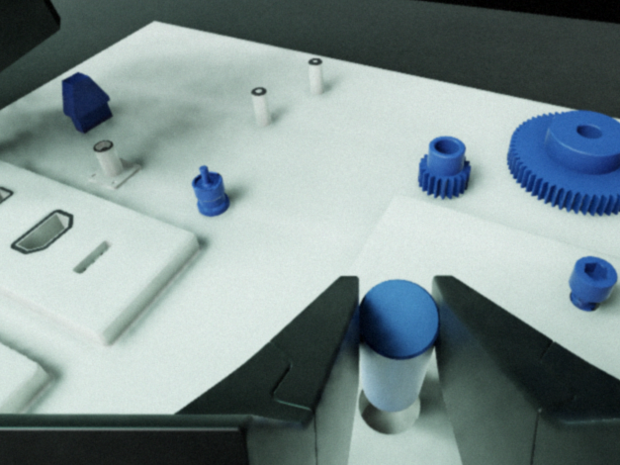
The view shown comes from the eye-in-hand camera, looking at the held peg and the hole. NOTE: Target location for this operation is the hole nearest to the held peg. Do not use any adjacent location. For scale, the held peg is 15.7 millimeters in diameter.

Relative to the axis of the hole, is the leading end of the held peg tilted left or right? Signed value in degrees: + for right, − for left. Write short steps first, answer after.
Leading end at (391, 381)
30 mm back along its center line: (395, 347)
If it were straight, that would be at (394, 316)
The difference has a component of 2.3 px right
At about 4.49 px/mm, that's 2.3 / 4.49 = 0.5 mm
Its rear end leans asin(0.5 / 30) = 1° that way, so its leading end points left
So: -1
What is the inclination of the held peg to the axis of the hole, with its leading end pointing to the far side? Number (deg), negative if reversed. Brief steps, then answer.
If it were straight, the held peg would be seen about 28° from end-on
It's seen about 14° from end-on
Its rear end leans 28 - 14 = 14° to the near side, so its leading end points to the far side
So: +14
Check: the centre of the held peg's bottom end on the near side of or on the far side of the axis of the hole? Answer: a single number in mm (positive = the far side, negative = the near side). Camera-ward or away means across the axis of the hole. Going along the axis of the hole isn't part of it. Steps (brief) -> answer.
Leading end at (391, 381), hole at (389, 403)
Gap along the axis ≈ 9.2 mm
Pushed straight in, it lands at (390, 397)
Its miss has a component of 5.6 px to the far side
Scale that way ≈ 3.48 px/mm
Offset = 5.6 / 3.48 = 1.6 mm
So: +1.6
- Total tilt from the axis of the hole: 14°
